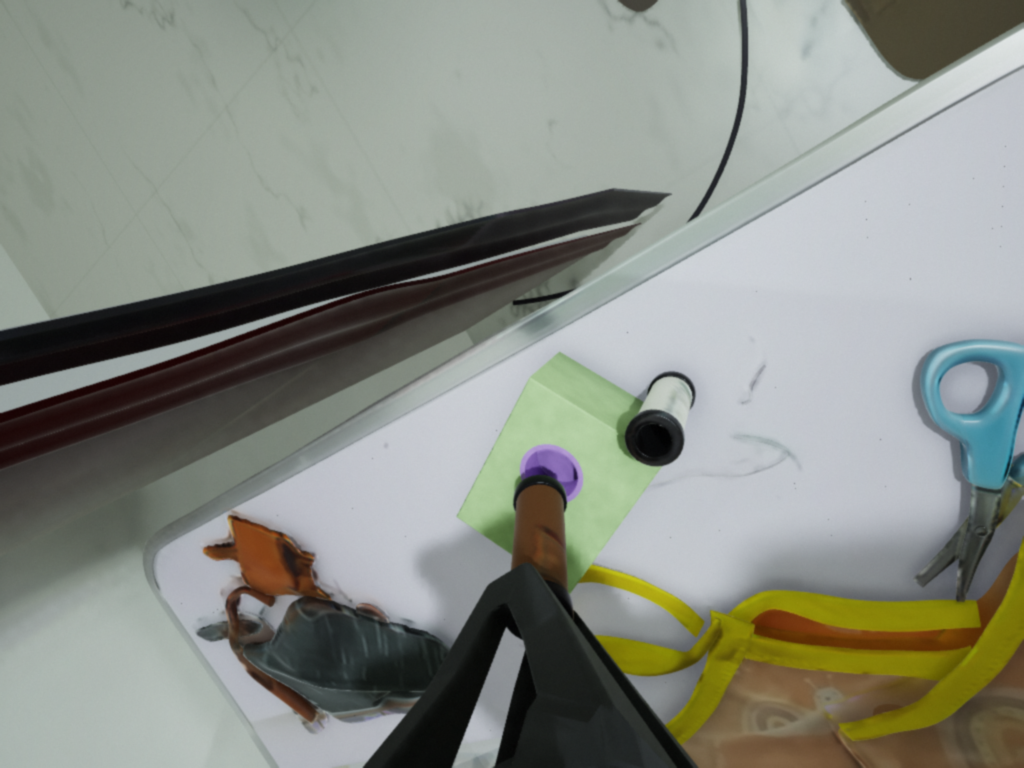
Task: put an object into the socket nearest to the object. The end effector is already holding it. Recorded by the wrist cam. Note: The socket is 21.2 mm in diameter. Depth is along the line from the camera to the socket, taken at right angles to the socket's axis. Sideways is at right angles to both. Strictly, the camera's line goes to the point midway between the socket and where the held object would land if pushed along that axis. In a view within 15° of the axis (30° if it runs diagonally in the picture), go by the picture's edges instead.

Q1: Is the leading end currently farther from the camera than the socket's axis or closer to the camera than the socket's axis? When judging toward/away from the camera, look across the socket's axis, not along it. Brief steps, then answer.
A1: Leading end at (539, 496), socket at (550, 474)
Gap along the axis ≈ 19.0 mm
Pushed straight in, it lands at (555, 472)
Its miss has a component of 4.3 px closer to the camera
Scale that way ≈ 2.22 px/mm
Offset = 4.3 / 2.22 = 1.9 mm
So: closer
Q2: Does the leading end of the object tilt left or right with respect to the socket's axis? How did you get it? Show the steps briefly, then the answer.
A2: Leading end at (539, 496)
30 mm back along its center line: (540, 553)
If it were straight, that would be at (508, 544)
The difference has a component of 31.8 px right
At about 3.36 px/mm, that's 31.8 / 3.36 = 9.5 mm
Its back end leans asin(9.5 / 30) = 18° that way, so its leading end points left
So: left
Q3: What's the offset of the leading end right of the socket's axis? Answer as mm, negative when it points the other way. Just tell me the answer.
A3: 1.1
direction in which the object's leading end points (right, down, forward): [0.04, -0.38, 0.92]
